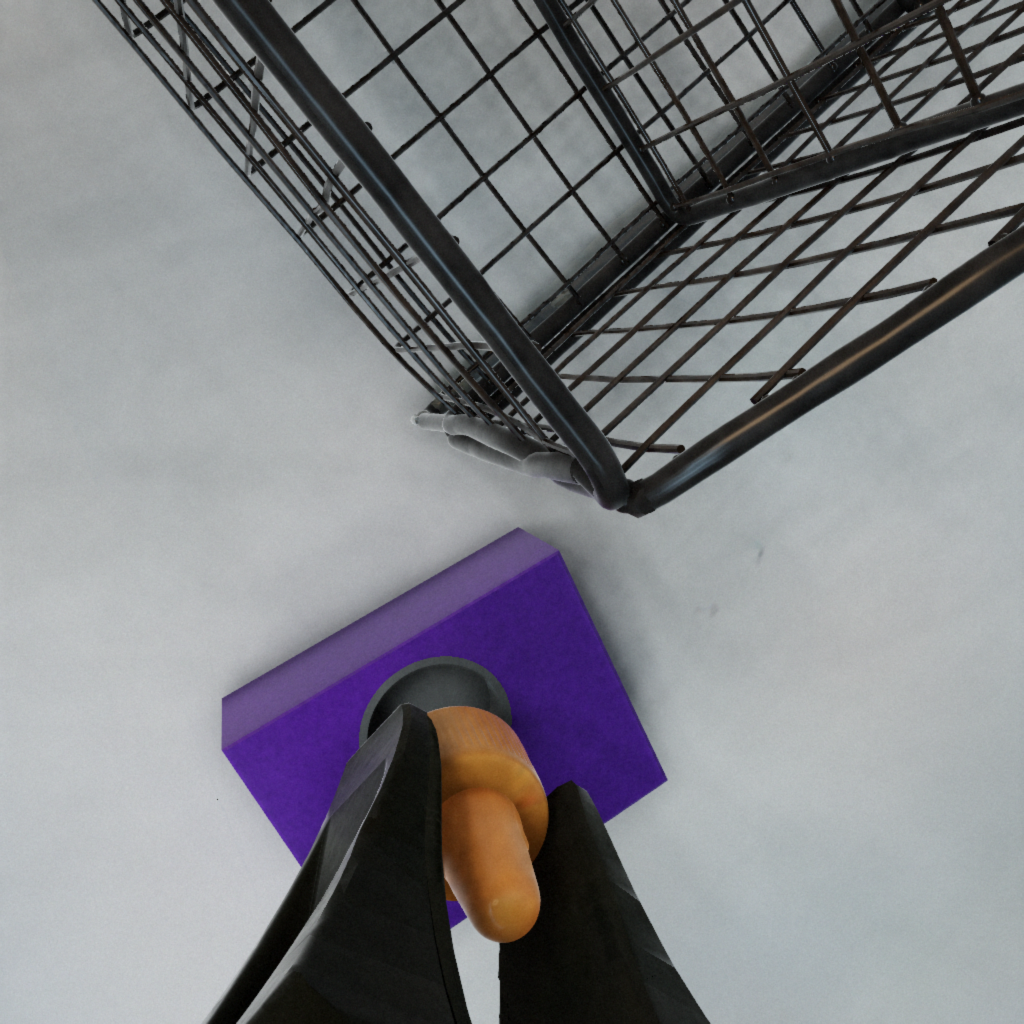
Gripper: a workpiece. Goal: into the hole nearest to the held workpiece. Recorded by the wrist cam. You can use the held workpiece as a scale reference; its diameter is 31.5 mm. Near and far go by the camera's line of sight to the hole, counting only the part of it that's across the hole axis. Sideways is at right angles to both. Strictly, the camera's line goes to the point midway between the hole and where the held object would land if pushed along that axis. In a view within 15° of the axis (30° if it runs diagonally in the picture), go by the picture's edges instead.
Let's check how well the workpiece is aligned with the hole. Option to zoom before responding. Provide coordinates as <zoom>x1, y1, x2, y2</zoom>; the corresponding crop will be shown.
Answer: <zoom>320, 580, 750, 1010</zoom>
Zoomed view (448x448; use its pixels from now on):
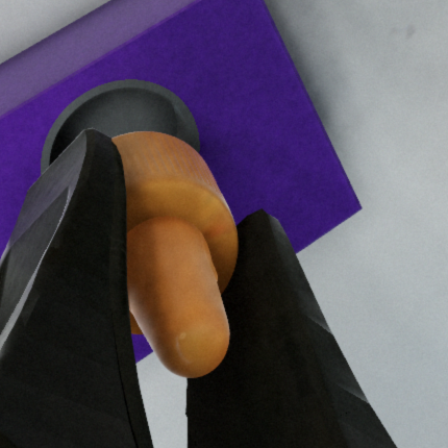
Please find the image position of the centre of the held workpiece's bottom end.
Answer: (136, 205)
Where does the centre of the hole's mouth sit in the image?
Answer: (122, 157)
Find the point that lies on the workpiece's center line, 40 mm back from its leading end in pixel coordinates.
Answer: (189, 331)
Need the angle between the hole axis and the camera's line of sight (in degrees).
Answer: 28°
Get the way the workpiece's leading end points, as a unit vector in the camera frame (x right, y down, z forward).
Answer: [-0.27, -0.17, 0.95]
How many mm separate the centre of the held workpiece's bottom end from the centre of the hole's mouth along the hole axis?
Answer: 21 mm
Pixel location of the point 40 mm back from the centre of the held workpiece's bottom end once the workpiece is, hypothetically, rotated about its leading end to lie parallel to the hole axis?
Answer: (203, 329)
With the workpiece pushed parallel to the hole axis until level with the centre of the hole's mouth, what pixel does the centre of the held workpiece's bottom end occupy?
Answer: (112, 160)
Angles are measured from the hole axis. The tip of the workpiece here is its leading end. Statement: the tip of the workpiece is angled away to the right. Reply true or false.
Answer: true
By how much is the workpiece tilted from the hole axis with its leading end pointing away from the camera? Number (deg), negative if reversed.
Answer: 2
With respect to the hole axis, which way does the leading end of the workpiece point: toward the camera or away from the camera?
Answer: Away
